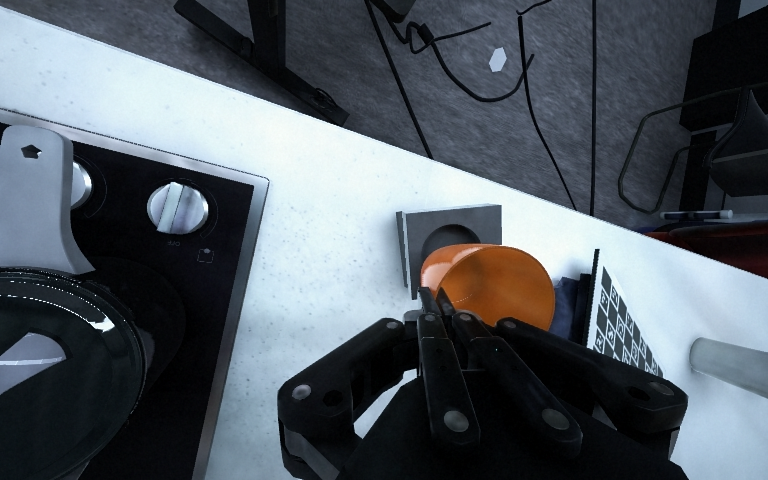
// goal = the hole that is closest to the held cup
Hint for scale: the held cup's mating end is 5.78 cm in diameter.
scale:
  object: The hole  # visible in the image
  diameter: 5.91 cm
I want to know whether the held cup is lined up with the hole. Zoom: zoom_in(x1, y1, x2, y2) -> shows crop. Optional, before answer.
zoom_in(350, 200, 510, 360)
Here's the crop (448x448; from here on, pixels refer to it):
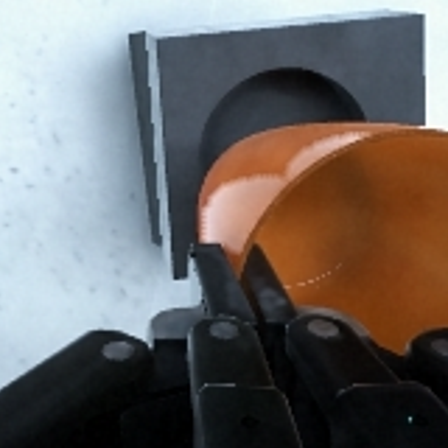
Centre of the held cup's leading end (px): (272, 205)
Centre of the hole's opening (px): (285, 153)
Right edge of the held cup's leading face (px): (346, 203)
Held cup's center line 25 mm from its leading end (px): (304, 230)
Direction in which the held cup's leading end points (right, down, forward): [-0.12, -0.16, 0.98]

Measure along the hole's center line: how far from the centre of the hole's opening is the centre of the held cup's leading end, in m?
Unclear from this far: probably 0.0070 to 0.0350 m. A closer look would settle it.
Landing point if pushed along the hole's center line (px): (257, 188)
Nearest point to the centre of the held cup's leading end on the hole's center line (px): (303, 168)

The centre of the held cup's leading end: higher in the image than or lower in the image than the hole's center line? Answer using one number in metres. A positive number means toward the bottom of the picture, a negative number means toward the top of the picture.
+0.0122

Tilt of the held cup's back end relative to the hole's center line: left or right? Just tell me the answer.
Right

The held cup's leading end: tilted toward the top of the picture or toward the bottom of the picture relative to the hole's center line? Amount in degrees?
1.3° down

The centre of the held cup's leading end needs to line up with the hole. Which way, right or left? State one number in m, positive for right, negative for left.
+0.0093

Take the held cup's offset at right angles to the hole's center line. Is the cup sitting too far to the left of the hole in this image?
Yes
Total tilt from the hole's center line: 5.1°
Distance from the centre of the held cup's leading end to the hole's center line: 0.0153 m
